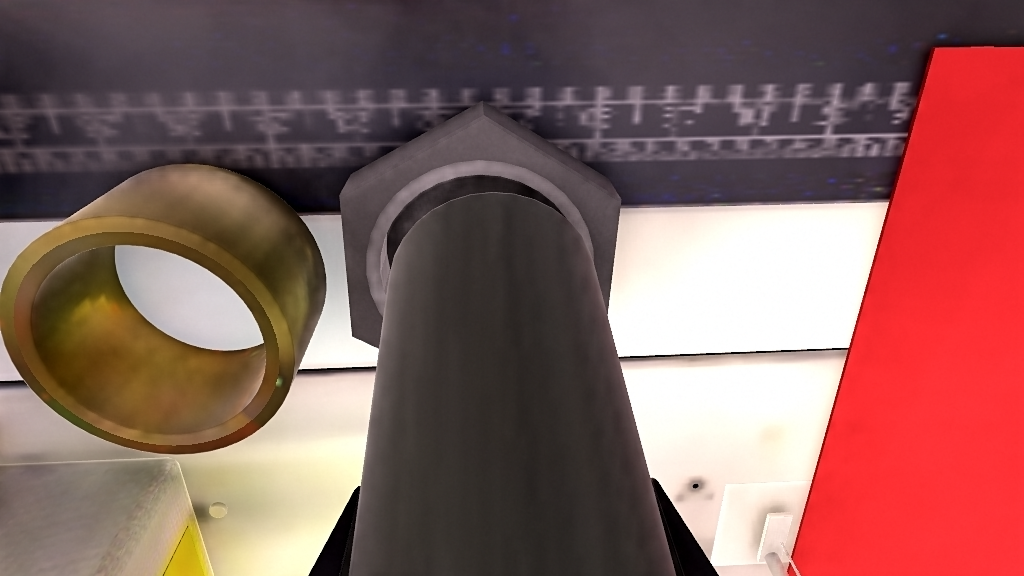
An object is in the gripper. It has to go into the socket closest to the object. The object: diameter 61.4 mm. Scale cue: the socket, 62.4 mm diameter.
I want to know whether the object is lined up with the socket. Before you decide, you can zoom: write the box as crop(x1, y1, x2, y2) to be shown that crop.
crop(260, 16, 820, 576)
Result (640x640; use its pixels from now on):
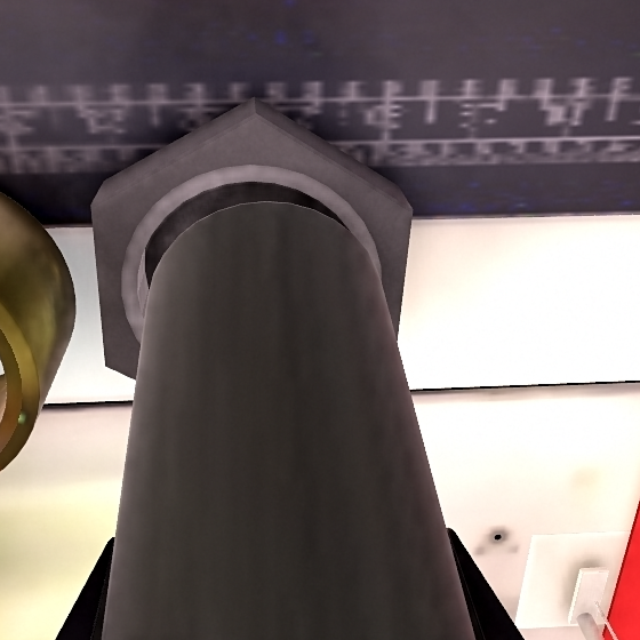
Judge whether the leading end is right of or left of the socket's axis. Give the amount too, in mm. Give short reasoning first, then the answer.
Leading end at (266, 305), socket at (252, 292)
Gap along the axis ≈ 7.2 mm
Pushed straight in, it lands at (265, 293)
Its miss has a component of 12.3 px right
Scale that way ≈ 3.65 px/mm
Offset = 12.3 / 3.65 = 3.4 mm
Answer: right, 3.4 mm
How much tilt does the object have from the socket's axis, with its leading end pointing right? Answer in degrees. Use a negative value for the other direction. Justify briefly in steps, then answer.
Leading end at (266, 305)
50 mm back along its center line: (274, 431)
If it were straight, that would be at (273, 415)
The difference has a component of 0.2 px right
At about 4.83 px/mm, that's 0.2 / 4.83 = 0.0 mm
Its tail end leans asin(0.0 / 50) = 0° that way
Answer: 0
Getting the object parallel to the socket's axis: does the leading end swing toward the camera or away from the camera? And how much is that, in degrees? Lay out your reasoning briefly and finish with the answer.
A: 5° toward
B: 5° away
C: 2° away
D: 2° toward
Leading end at (266, 305)
50 mm back along its center line: (274, 431)
If it were straight, that would be at (273, 415)
The difference has a component of 16.7 px away from the camera
At about 3.95 px/mm, that's 16.7 / 3.95 = 4.2 mm
Its tail end leans asin(4.2 / 50) = 5° that way, so its leading end points toward the camera
Answer: B
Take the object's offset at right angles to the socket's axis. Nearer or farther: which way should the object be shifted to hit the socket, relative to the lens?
Nearer
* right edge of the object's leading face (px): (380, 300)
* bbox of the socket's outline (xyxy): [137, 182, 365, 387]
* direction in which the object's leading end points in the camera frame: [-0.06, -0.53, 0.85]
